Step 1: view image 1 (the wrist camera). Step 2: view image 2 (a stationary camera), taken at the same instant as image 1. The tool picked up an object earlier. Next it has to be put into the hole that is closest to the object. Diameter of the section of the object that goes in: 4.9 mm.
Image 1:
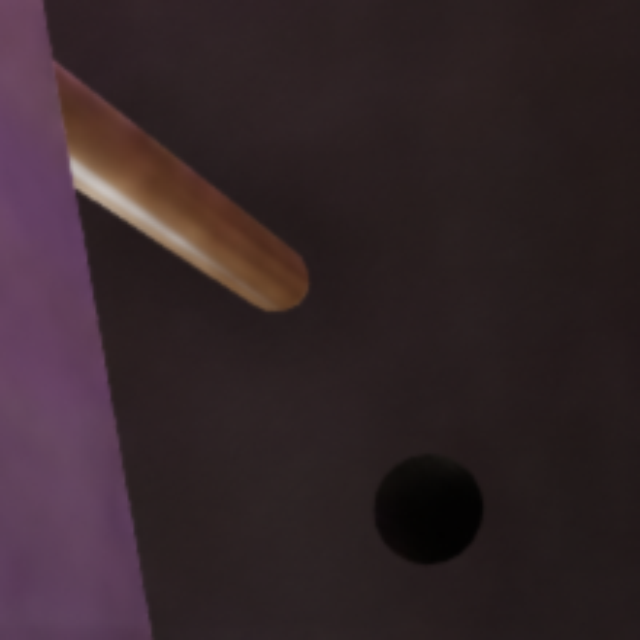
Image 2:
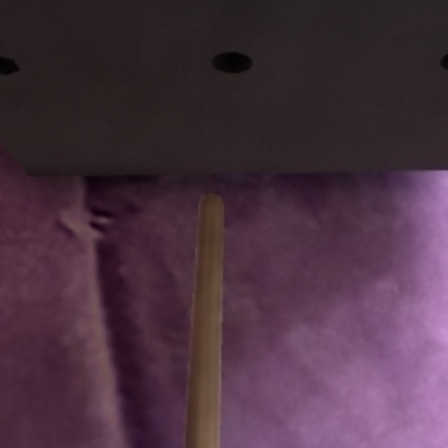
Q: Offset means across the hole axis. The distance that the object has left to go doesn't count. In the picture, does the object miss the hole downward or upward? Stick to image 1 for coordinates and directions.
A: It misses upward in the picture.
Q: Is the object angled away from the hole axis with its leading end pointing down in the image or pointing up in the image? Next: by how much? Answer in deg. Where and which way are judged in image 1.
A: 0°
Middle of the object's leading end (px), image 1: (286, 287)
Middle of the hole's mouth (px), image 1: (427, 509)
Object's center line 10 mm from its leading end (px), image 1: (215, 235)
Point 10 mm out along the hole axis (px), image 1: (366, 470)
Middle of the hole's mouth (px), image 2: (232, 62)
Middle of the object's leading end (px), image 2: (211, 195)
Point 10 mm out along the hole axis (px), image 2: (230, 114)
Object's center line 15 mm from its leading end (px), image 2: (208, 286)
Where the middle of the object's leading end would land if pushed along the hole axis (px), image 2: (216, 84)
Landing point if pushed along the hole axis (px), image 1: (420, 382)
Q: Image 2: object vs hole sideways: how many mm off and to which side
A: 2.7 mm, left
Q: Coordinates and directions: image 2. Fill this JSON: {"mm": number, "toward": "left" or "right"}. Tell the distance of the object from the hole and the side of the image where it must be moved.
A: {"mm": 2.7, "toward": "right"}
